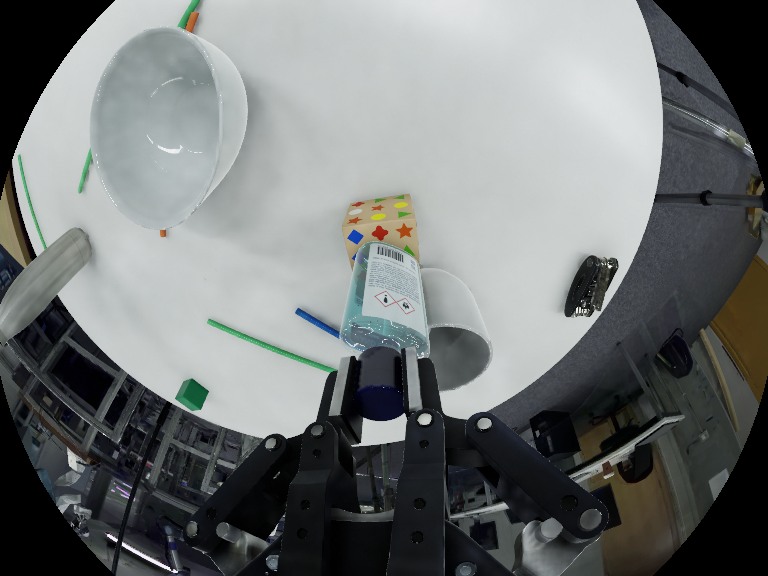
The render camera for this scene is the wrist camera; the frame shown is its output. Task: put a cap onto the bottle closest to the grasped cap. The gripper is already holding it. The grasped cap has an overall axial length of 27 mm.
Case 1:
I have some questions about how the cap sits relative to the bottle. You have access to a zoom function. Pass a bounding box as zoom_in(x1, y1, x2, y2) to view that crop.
zoom_in(330, 320, 440, 430)
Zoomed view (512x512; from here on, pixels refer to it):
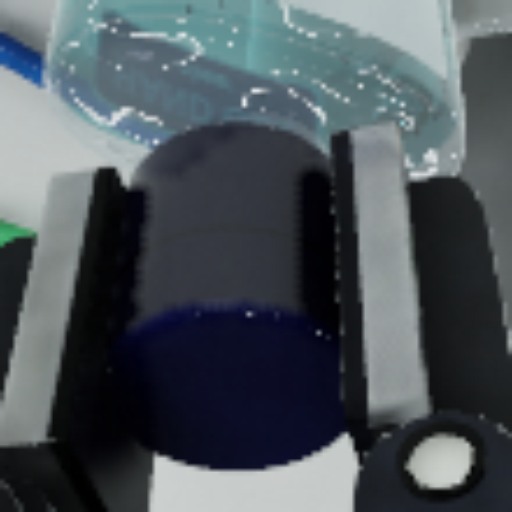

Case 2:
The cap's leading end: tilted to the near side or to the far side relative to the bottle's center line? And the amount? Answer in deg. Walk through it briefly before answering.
Leading end at (237, 206)
20 mm back along its center line: (234, 347)
If it were straight, that would be at (231, 369)
The difference has a component of 19.2 px to the near side
At about 5.1 px/mm, that's 19.2 / 5.1 = 3.8 mm
Its tail end leans asin(3.8 / 20) = 11° that way, so its leading end points to the far side
=> Far side, 11°

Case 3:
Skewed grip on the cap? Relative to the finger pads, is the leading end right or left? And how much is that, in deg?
0°

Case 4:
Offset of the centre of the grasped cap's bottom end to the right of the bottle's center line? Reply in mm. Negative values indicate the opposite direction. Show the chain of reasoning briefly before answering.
Leading end at (237, 206), bottle at (258, 158)
Gap along the axis ≈ 6.5 mm
Pushed straight on, it lands at (239, 159)
Its miss has a component of 19.1 px left
Scale that way ≈ 9.15 px/mm
Offset = 19.1 / 9.15 = 2.1 mm
=> -2.1

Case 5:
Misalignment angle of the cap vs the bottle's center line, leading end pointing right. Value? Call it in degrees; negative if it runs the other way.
-1
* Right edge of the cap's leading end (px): (350, 208)
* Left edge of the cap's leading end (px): (125, 203)
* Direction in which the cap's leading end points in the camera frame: [0.01, -0.44, 0.90]
